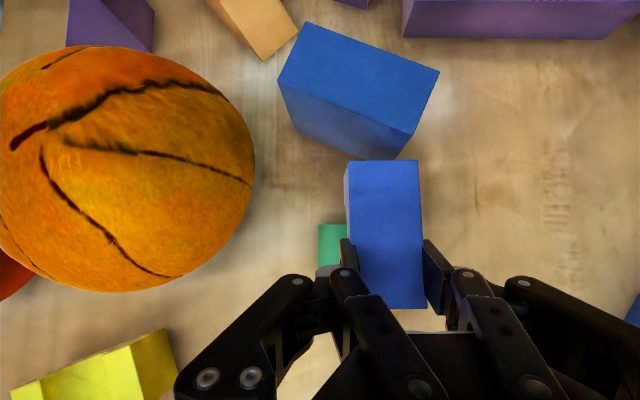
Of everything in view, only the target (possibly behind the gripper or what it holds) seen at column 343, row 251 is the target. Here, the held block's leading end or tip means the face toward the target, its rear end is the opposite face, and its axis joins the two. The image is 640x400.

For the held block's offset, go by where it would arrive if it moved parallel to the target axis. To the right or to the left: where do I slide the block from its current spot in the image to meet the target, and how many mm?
To the left, 19 mm
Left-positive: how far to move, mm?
19 mm
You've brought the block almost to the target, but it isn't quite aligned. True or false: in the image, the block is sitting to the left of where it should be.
False
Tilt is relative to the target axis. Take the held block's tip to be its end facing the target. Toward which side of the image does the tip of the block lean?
Left
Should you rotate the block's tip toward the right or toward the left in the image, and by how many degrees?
Toward the right, 3°
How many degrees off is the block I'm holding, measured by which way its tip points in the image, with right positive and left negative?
-3°
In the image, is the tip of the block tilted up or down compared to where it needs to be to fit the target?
down
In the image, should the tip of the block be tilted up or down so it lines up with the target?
up
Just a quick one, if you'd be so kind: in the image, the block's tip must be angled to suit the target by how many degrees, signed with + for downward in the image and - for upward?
-2°
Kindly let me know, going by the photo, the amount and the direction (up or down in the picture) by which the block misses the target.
Up, 10 mm
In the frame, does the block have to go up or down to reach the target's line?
It has to go down in the frame.
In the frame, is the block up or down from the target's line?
It's up from the line in the frame.
